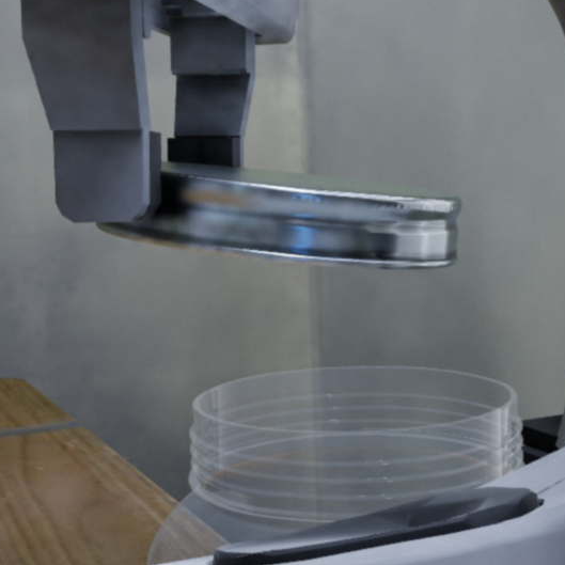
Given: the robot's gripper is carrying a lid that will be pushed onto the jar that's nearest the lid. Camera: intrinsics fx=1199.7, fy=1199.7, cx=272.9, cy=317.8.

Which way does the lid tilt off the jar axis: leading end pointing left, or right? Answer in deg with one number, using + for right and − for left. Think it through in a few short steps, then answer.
Leading end at [276, 242]
10 mm back along its center line: [281, 199]
If it were straight, that would be at [275, 199]
The difference has a component of 6.0 px right
At about 4.32 px/mm, that's 6.0 / 4.32 = 1.4 mm
Its upper end leans asin(1.4 / 10) = 8° that way, so its leading end points left
=> -8

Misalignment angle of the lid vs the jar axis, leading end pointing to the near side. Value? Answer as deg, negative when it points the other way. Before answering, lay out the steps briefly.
If it were straight, the lid would be seen about 86° from end-on
It's seen about 85° from end-on
Its upper end leans 86 - 85 = 1° to the near side, so its leading end points to the far side
=> -1

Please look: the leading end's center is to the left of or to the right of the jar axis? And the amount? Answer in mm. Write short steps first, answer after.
Leading end at [276, 242], jar at [353, 394]
Gap along the axis ≈ 36.8 mm
Pushed straight on, it lands at [282, 397]
Its miss has a component of 70.7 px left
Scale that way ≈ 4.23 px/mm
Offset = 70.7 / 4.23 = 16.7 mm
=> 16.7 mm left

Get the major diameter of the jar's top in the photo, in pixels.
325

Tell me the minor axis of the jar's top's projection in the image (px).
66

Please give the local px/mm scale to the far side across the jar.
0.9

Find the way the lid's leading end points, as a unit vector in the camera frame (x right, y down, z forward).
[-0.10, 0.98, 0.16]
